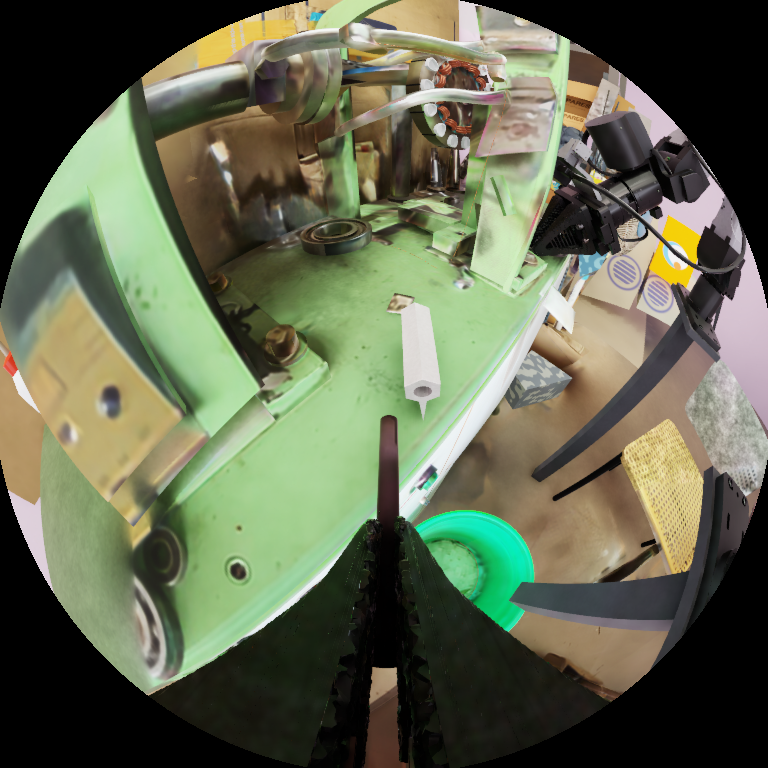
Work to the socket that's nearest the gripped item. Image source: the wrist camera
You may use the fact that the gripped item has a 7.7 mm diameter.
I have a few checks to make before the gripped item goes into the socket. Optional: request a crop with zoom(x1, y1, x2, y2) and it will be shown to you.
zoom(350, 340, 490, 480)
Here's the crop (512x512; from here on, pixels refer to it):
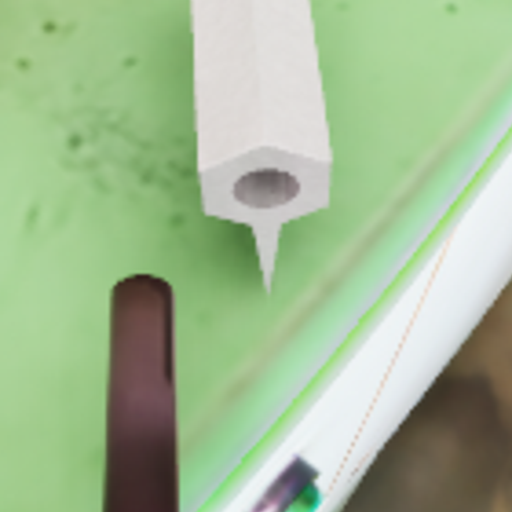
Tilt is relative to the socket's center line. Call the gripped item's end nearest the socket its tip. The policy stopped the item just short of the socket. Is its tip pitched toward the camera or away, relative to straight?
Its tip is pitched away from the camera.
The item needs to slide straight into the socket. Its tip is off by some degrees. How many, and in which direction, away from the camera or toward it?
14 degrees, away from the camera.
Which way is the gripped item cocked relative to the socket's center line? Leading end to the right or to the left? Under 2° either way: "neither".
neither
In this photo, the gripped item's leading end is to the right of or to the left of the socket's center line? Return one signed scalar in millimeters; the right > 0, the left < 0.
-15
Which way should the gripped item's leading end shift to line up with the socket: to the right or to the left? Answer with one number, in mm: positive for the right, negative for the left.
15
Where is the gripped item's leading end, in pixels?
(142,296)
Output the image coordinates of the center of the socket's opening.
(265,189)
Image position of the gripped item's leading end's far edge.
(144,317)
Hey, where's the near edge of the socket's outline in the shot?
(266,168)
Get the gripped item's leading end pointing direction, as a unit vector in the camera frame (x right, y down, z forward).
[0.02, -0.64, 0.77]
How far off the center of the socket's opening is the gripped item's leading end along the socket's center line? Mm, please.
14 mm
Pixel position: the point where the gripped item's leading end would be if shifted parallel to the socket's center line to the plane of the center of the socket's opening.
(143,197)
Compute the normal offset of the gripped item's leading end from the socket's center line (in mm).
15 mm
